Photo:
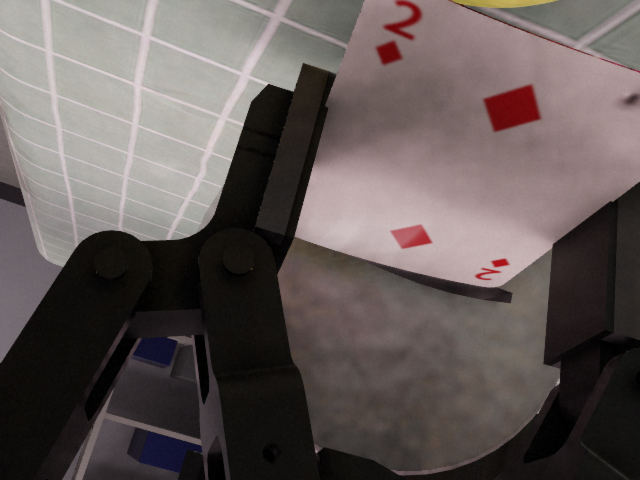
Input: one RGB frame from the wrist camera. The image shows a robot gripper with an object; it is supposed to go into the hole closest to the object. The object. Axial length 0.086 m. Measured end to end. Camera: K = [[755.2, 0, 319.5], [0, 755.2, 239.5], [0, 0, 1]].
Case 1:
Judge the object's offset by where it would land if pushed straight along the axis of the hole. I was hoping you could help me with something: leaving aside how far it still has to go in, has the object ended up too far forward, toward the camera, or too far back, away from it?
forward

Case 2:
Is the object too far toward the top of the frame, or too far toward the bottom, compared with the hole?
Too far toward the top

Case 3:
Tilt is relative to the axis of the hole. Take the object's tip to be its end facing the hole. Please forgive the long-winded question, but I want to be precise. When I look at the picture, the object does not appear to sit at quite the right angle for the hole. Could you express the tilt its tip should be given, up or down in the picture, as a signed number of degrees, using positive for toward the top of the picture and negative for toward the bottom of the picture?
+13.1°
